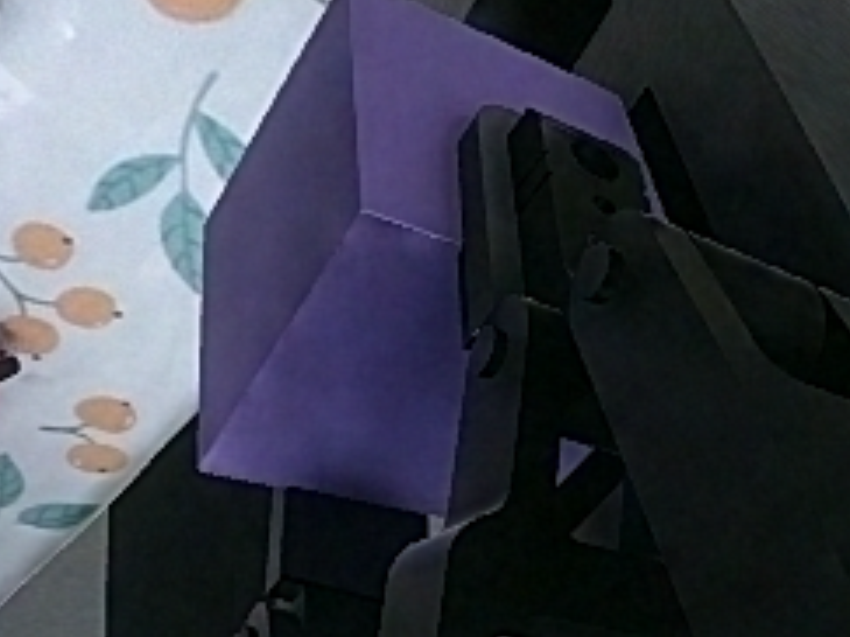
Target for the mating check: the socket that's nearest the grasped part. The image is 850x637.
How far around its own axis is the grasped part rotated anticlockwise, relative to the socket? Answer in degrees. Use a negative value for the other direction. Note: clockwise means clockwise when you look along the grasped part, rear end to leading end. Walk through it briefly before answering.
Across its leading end, its midline runs from [493, 403] to [667, 201]
Matched to the socket, that would run from [493, 405] to [666, 199]
So it's rolled about 1° clockwise
Final answer: -1
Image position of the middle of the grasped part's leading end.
[574, 310]
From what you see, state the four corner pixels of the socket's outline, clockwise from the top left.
[649, 82], [756, 333], [551, 554], [495, 306]
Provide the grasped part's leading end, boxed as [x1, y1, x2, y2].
[475, 94, 712, 531]
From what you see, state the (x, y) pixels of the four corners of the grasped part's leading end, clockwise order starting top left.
[629, 94], [712, 333], [514, 531], [475, 294]
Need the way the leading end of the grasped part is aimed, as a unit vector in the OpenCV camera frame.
[0.86, 0.28, 0.41]
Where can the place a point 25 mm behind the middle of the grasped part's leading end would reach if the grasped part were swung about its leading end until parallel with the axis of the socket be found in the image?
[426, 278]
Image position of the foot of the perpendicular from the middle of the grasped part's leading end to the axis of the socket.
[574, 312]
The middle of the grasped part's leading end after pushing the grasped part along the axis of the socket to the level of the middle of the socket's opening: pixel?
[602, 316]
